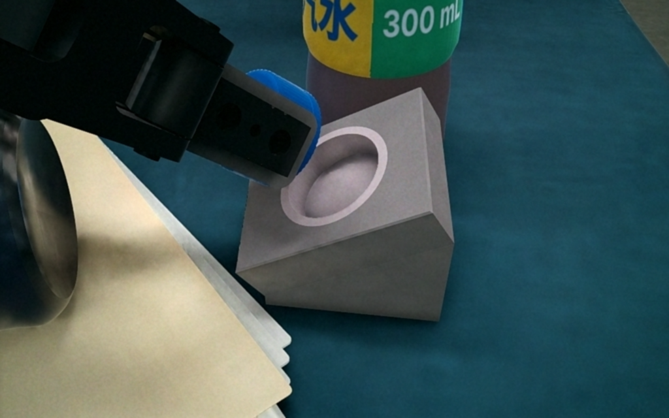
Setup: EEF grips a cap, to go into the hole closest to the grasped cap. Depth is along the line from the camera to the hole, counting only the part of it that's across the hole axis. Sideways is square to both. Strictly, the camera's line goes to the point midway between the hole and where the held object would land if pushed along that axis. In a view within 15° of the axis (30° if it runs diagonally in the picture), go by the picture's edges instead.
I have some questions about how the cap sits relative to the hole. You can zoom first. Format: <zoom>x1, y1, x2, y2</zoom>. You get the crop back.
<zoom>190, 20, 450, 280</zoom>
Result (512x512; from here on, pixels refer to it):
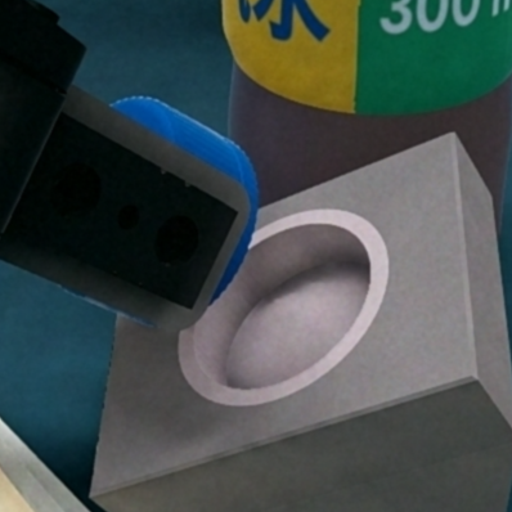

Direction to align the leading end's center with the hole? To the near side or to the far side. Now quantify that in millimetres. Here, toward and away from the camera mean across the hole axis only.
9.7 mm to the near side

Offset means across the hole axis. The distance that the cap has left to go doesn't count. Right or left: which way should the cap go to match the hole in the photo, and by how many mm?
Right, 3.9 mm

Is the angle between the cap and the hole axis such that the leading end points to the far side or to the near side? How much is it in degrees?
7° to the far side

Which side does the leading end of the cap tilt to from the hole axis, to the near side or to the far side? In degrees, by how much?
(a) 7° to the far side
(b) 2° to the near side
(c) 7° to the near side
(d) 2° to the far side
a

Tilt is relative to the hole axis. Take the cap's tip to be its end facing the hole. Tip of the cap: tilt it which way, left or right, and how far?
18° to the left
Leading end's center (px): (184, 231)
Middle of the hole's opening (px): (279, 303)
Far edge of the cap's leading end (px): (142, 186)
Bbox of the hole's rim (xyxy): [194, 223, 371, 389]
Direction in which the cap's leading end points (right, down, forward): [0.65, 0.26, 0.71]
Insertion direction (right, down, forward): [0.49, 0.55, 0.67]
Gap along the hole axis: 15.0 mm
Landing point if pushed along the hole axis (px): (235, 290)
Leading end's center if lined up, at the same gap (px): (228, 243)
